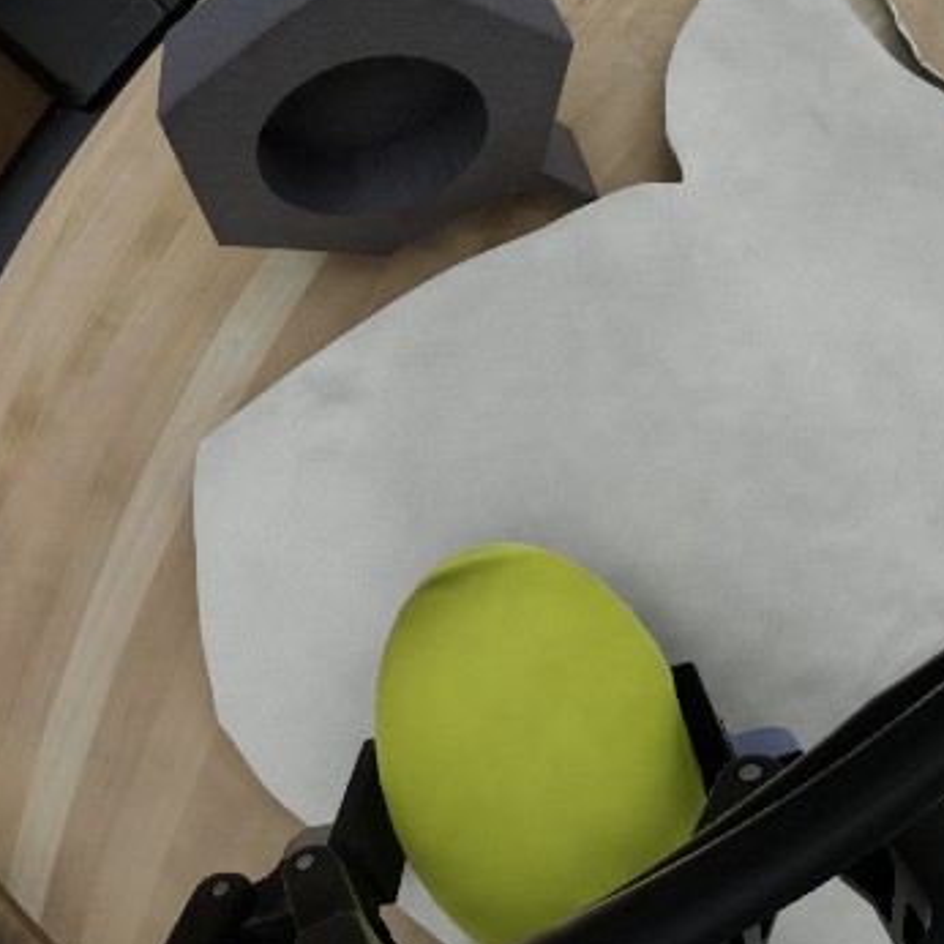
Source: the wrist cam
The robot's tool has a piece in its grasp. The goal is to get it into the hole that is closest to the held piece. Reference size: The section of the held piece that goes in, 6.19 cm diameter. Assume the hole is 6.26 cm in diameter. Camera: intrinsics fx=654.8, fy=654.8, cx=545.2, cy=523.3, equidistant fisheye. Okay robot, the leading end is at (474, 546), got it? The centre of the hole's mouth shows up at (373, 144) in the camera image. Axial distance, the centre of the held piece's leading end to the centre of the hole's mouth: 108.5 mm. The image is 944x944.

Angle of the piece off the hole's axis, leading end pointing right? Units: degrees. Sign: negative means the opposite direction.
-1
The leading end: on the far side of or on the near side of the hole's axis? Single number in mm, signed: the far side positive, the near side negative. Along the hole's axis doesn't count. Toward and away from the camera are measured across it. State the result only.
+14.1
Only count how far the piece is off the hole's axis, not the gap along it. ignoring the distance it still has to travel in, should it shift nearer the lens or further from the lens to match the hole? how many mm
nearer the lens, 14.1 mm
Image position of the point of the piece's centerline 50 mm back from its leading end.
(536, 755)
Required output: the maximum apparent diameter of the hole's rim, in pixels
237 px
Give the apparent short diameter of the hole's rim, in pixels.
154 px
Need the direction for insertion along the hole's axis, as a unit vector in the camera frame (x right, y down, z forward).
[-0.27, -0.95, 0.13]
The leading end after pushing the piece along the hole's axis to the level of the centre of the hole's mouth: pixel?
(384, 175)
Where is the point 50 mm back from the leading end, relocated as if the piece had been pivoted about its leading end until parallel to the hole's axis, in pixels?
(532, 756)
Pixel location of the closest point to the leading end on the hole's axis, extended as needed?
(467, 539)
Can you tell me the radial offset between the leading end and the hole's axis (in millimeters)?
14.1 mm
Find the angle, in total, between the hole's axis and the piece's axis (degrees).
1 degree
